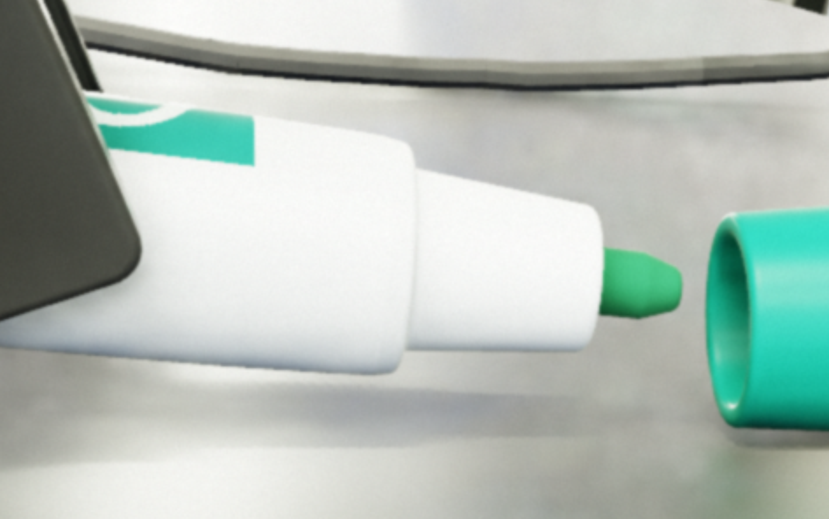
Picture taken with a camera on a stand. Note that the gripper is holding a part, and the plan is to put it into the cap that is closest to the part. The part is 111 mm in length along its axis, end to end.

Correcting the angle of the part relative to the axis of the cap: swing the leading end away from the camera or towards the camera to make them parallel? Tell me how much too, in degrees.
Towards, 1°

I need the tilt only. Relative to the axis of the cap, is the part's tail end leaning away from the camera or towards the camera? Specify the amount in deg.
Towards, 1°

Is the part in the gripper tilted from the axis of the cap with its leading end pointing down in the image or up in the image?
Down

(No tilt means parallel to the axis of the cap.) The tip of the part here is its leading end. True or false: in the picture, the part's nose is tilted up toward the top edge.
False

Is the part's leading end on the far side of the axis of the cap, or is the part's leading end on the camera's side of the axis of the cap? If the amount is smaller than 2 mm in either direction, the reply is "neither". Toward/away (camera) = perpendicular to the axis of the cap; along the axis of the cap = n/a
neither

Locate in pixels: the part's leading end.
[679, 289]

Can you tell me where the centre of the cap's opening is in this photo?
[728, 320]

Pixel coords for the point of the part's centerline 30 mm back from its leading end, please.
[267, 244]

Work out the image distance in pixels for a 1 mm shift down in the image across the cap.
12.8

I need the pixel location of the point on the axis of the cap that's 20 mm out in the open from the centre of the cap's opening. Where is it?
[467, 316]

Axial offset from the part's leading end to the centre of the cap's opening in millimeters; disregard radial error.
4.1 mm

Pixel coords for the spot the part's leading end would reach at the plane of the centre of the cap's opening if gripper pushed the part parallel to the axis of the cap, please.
[730, 290]

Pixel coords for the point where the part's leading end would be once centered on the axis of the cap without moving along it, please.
[677, 320]
